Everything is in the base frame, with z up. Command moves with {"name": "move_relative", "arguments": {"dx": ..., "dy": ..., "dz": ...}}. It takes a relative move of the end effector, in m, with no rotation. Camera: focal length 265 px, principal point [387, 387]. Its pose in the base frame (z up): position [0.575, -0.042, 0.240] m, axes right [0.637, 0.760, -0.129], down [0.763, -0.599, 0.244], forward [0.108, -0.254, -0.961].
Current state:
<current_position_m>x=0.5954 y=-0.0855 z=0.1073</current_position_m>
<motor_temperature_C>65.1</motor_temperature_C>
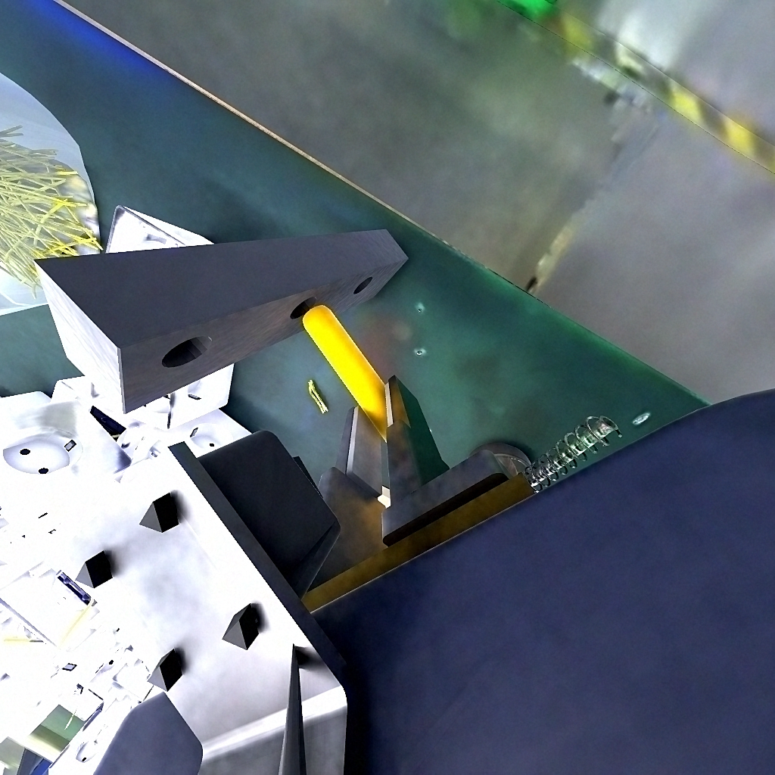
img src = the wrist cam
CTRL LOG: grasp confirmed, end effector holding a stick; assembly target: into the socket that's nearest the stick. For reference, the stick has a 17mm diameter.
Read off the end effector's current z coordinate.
0.1073 m
